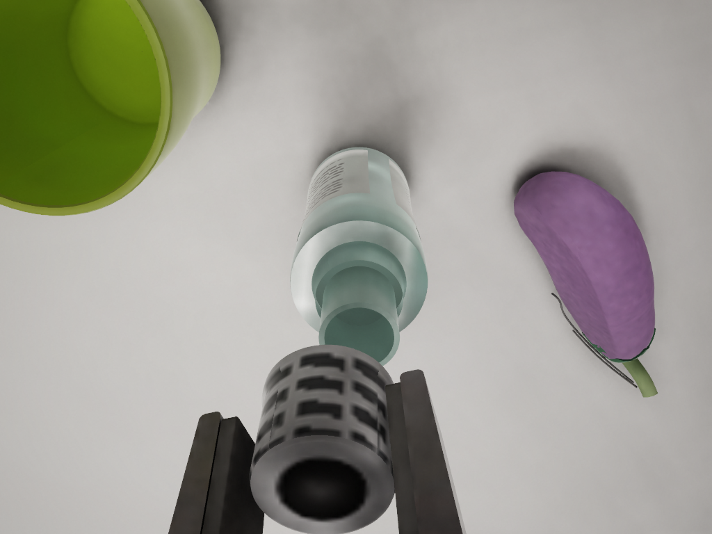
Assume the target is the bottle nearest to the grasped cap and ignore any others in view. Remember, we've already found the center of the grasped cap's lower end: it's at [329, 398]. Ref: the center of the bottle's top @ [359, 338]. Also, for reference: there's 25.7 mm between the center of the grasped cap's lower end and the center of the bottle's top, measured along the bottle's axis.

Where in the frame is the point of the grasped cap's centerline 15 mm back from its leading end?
[325, 453]
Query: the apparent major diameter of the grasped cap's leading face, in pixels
133 px
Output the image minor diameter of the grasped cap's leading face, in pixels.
101 px
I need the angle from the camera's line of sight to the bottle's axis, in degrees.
31 degrees
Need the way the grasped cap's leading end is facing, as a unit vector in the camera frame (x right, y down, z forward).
[0.02, -0.49, 0.87]
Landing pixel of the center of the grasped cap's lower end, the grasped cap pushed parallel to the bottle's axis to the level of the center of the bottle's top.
[334, 334]
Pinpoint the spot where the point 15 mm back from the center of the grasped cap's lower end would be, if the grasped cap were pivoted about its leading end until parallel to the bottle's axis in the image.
[326, 448]
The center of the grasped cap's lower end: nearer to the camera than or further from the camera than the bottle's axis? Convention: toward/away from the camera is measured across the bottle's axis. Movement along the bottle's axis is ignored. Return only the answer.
Nearer
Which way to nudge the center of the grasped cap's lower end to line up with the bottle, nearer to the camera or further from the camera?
Further
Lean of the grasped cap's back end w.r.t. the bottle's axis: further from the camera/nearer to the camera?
Further
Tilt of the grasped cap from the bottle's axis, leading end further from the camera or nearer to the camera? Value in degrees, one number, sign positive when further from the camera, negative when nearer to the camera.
-5
